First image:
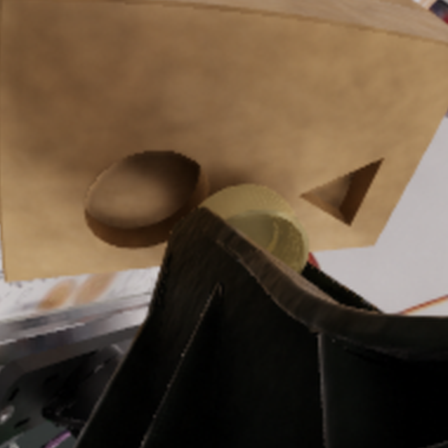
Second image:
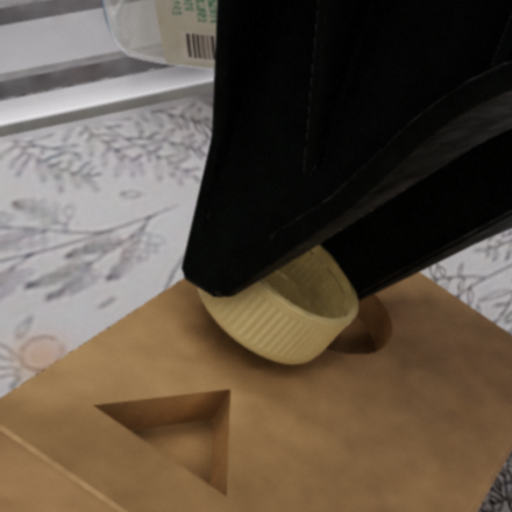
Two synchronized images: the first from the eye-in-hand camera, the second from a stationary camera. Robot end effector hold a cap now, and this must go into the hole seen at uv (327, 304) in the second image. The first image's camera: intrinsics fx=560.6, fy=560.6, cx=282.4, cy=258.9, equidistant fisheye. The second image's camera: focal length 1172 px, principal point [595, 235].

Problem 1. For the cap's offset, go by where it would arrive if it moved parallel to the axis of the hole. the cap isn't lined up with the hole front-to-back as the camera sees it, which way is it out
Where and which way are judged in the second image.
forward, toward the camera

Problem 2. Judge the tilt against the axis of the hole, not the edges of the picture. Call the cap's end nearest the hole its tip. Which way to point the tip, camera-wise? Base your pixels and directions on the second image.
Away from the camera.

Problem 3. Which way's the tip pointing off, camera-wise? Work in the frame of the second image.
Toward the camera.

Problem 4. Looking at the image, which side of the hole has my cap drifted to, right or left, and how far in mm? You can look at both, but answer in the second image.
Left, 12 mm

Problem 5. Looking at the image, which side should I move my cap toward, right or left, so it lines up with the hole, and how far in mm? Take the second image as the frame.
Right, 12 mm

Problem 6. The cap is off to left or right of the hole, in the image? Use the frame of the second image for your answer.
Left

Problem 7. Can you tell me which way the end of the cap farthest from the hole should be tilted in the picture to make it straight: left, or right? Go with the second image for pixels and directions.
Left

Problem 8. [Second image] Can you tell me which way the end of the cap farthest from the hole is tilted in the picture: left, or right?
Right
